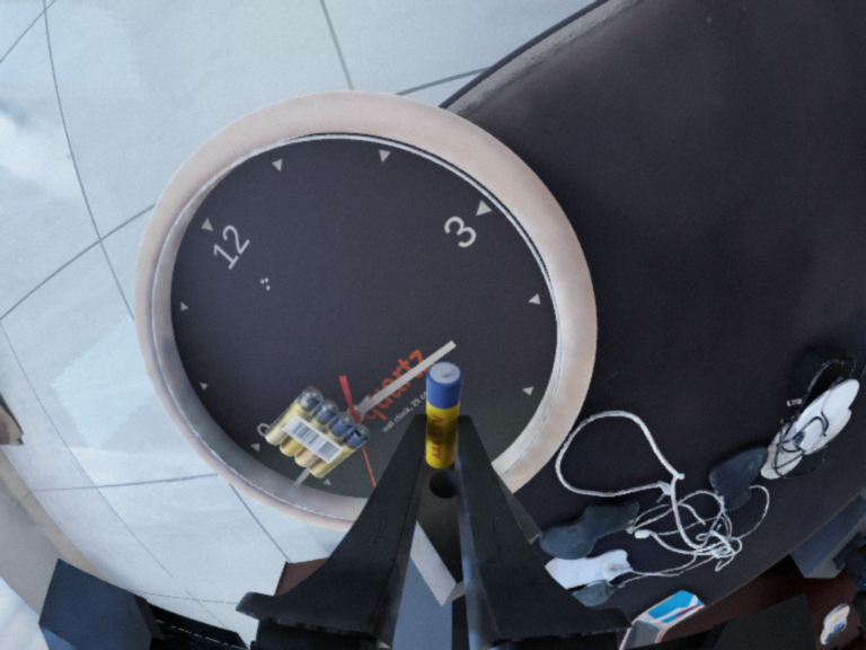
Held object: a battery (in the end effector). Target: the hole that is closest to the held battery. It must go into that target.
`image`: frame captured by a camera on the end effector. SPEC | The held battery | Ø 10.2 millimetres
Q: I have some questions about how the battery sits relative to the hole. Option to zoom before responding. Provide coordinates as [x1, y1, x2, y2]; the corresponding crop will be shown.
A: [370, 370, 510, 510]
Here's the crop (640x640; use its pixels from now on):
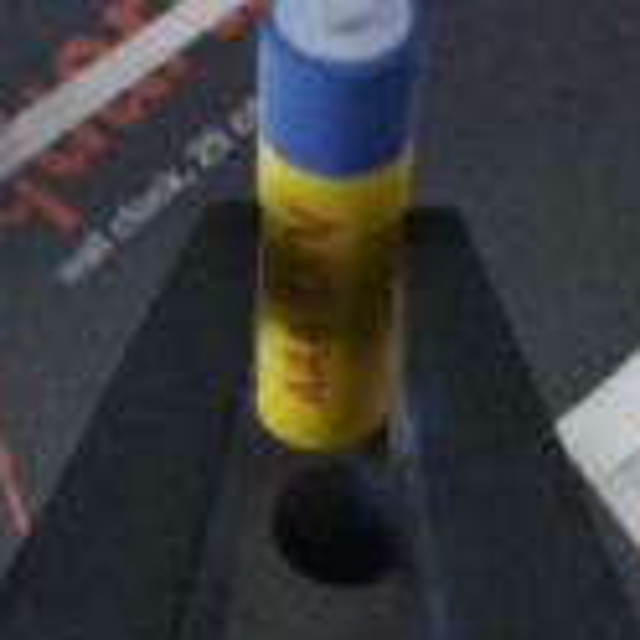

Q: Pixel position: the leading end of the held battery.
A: [321, 400]

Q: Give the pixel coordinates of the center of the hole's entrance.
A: [343, 524]

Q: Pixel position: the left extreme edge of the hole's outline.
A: [273, 509]

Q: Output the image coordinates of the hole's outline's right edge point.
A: [413, 538]

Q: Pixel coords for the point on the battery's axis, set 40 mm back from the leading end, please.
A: [340, 47]

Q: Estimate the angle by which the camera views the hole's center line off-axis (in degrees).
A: 27°

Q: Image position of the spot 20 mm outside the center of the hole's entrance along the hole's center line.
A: [374, 397]

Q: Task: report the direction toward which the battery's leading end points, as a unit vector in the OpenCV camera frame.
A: [-0.02, 0.79, 0.61]

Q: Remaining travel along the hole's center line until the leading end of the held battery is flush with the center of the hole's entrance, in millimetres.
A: 2.7 mm

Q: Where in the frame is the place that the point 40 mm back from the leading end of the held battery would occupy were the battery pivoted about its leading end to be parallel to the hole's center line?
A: [383, 82]

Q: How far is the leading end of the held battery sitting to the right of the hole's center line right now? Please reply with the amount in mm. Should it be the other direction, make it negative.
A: -3.8

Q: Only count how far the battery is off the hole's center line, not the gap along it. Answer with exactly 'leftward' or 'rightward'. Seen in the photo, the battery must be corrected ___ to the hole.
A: rightward

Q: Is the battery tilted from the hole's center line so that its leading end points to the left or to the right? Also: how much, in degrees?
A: right, 4°

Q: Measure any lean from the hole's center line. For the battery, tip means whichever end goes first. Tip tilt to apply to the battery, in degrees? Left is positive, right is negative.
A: +4°

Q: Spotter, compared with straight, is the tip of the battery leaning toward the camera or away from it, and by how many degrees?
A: Toward the camera, 3°

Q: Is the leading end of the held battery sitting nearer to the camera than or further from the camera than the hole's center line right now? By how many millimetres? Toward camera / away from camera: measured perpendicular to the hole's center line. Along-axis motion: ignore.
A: further, 9.0 mm

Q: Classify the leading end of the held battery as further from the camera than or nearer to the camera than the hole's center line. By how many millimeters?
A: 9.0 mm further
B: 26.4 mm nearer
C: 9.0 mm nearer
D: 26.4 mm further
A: A
